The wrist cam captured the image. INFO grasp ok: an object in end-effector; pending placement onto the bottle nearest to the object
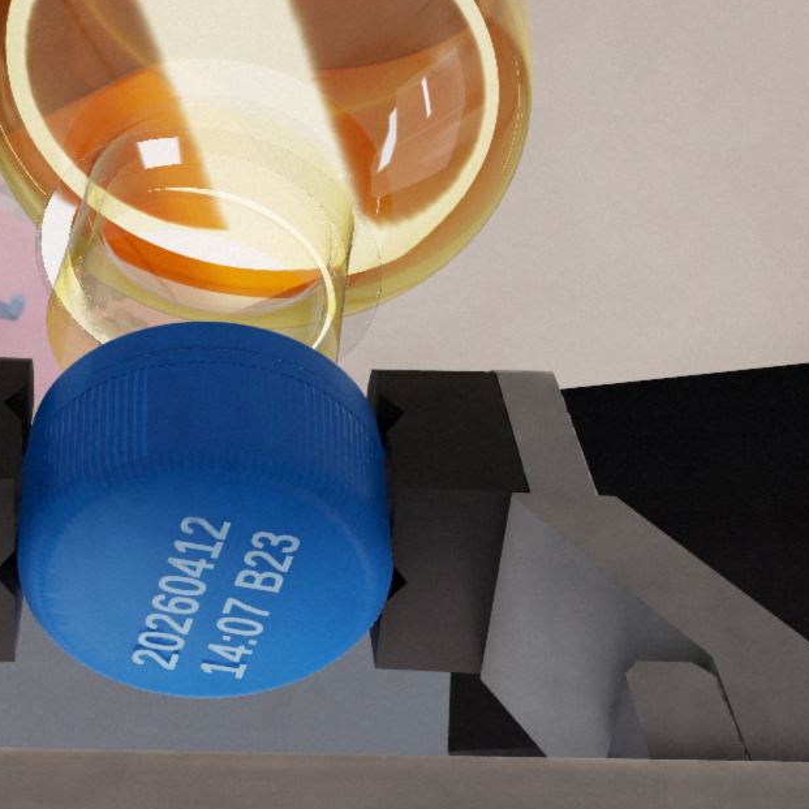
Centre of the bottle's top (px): [201, 294]
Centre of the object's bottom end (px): [205, 448]
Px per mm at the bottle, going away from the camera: 8.1
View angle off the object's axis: 46°
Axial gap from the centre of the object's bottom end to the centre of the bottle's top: 1.8 cm
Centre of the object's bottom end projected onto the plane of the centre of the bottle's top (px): [234, 296]
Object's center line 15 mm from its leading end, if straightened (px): [174, 605]
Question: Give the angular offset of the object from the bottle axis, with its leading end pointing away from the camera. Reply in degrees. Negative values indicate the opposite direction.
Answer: 4
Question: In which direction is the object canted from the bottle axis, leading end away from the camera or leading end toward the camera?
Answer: Away
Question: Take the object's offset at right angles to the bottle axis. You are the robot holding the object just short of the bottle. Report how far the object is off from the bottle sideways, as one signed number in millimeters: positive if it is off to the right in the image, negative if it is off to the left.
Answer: +3 mm
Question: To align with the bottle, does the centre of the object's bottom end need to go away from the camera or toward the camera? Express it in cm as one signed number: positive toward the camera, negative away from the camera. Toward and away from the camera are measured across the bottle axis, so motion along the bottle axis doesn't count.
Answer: -0.1
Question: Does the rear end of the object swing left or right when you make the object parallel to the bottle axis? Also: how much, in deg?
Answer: Left, 8°
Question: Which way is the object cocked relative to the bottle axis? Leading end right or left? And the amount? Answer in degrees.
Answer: Left, 8°
